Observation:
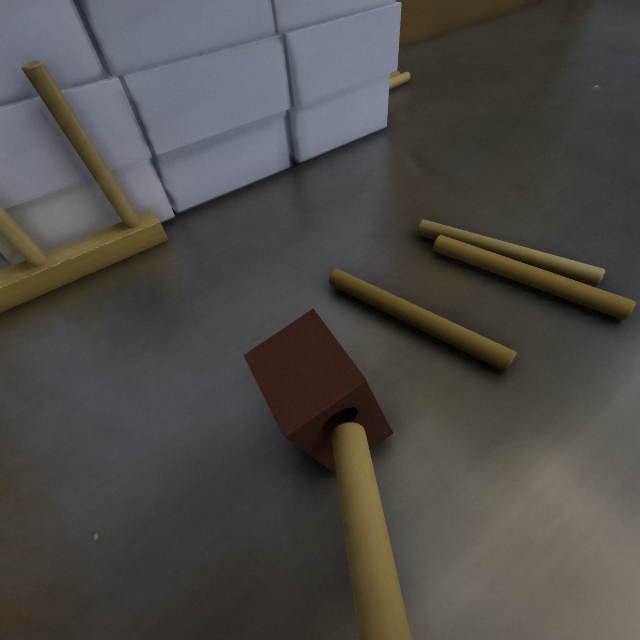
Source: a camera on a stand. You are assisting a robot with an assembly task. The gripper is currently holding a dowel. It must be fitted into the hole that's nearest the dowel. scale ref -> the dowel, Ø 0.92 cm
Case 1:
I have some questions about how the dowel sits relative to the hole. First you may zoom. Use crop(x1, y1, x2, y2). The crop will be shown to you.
crop(270, 370, 470, 570)
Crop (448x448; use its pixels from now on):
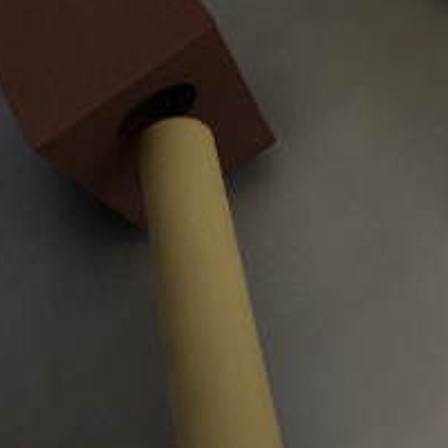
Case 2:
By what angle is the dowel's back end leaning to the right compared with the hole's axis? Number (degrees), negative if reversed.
-19.0
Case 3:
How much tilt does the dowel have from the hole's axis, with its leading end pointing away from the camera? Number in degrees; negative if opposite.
14.8
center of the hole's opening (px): (156, 115)
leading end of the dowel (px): (174, 137)
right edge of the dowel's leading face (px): (210, 126)
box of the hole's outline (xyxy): [115, 83, 196, 145]
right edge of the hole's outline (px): (196, 88)
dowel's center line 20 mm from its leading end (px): (204, 307)
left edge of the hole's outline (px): (116, 141)
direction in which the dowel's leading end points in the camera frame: [-0.10, -0.62, 0.78]
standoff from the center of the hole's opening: 4 mm
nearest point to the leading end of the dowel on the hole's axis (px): (171, 139)
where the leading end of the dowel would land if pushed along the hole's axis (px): (158, 113)
